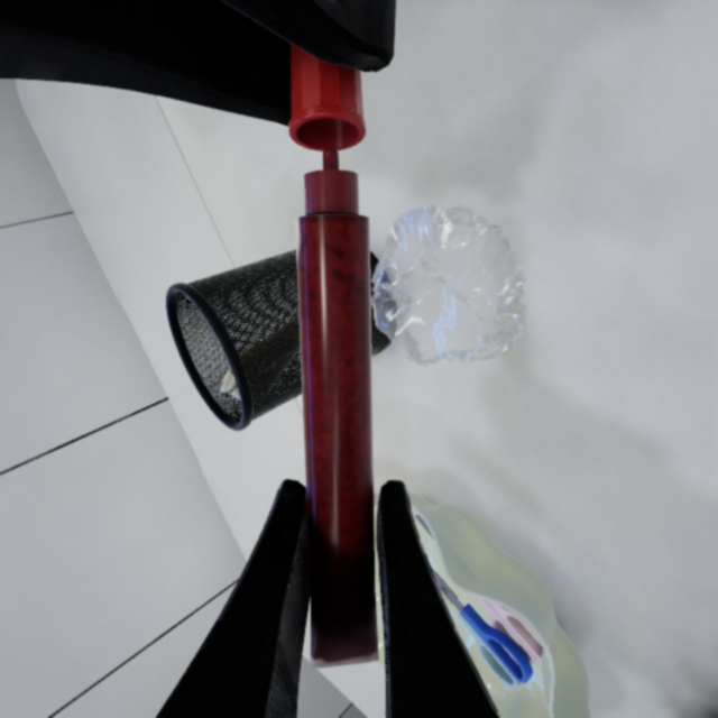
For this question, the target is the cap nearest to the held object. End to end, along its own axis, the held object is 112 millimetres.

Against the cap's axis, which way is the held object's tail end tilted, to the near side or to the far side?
Far side
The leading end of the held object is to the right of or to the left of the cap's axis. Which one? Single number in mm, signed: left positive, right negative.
-0.4
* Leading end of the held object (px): [330, 146]
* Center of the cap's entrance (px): [327, 134]
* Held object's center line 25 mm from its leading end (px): [334, 280]
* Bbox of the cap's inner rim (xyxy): [296, 118, 358, 148]
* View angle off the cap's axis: 64°
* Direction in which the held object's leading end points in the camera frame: [-0.02, -0.99, -0.17]
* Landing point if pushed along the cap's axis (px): [330, 134]
